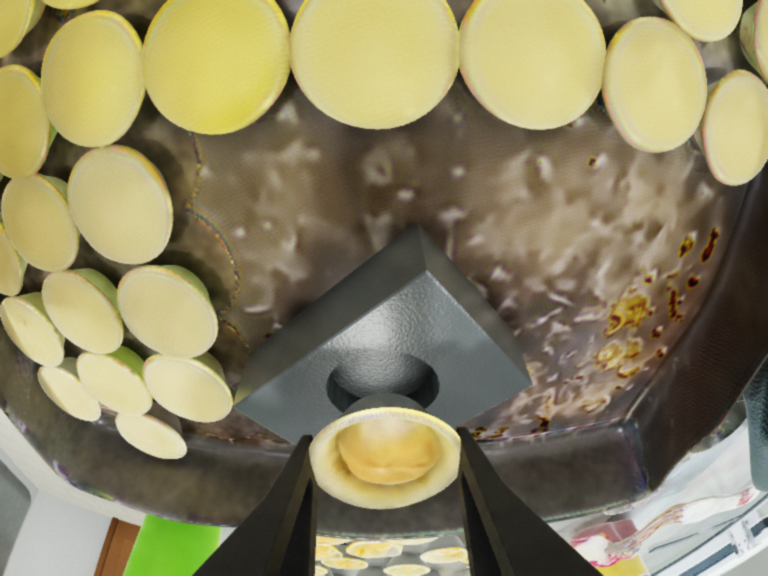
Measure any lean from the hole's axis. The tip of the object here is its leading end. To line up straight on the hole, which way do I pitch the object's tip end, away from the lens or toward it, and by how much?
Toward the lens, 9°
